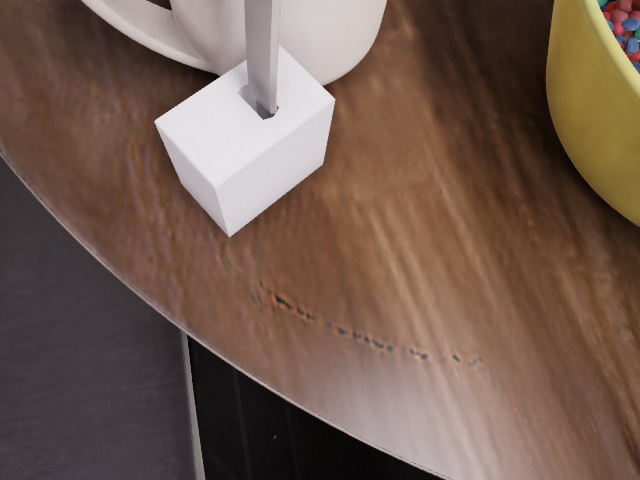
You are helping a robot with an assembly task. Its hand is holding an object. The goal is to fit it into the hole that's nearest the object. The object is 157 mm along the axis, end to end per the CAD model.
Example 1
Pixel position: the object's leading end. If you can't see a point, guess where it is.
(263, 102)
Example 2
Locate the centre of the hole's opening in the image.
(258, 100)
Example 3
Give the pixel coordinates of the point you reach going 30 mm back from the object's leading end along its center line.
(265, 13)
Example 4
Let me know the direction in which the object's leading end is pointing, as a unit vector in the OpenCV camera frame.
[-0.12, 0.36, 0.92]
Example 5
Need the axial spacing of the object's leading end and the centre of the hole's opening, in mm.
3 mm
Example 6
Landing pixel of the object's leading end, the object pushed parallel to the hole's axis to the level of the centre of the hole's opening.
(263, 108)
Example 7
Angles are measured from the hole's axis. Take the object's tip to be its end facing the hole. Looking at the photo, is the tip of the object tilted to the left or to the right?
To the left.
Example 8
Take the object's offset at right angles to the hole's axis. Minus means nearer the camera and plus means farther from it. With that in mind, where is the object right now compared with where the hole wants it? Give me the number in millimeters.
-2 mm
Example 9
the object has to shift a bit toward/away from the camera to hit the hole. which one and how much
away, 2 mm
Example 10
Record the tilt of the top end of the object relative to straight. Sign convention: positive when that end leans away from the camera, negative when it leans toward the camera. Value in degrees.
3°
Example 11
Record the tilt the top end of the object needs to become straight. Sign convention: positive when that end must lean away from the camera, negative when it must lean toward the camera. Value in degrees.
-3°
